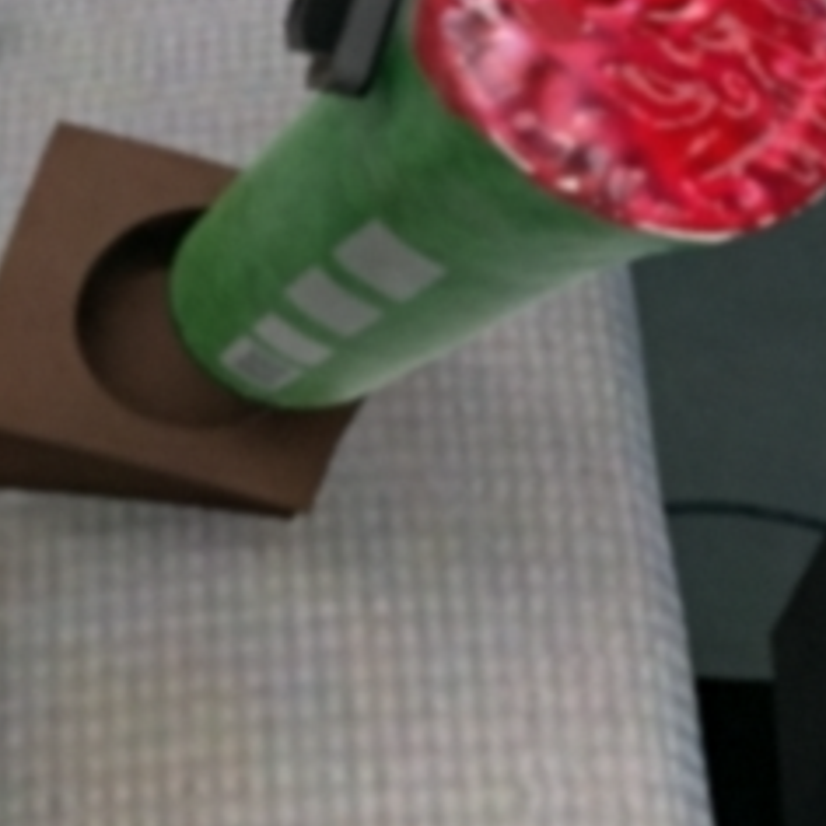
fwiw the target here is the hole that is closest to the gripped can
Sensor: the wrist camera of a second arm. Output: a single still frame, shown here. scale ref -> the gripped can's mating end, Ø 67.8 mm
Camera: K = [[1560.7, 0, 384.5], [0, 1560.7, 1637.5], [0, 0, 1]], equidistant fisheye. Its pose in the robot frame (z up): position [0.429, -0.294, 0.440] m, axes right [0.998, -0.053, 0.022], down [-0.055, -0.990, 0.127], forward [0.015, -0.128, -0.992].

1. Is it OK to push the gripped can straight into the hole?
No. Swing the gripped can's rear end 8 degrees left and 7 degrees down in the image, pivoting on its leading end. Move the gripped can 2.23 cm left and 0.21 cm down in the image. Then guide it straight in.
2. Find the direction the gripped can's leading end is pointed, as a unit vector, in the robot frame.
[-0.27, 0.46, -0.85]
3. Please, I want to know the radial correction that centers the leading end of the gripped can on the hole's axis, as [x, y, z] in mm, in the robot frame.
[-22.2, -2.8, 1.4]
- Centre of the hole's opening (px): (201, 317)
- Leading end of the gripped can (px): (293, 299)
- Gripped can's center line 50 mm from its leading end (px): (349, 255)
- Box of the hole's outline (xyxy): [74, 207, 328, 428]
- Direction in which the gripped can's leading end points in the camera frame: [-0.31, -0.55, 0.78]
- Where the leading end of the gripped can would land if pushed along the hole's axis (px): (283, 308)
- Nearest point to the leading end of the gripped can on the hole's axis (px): (208, 309)
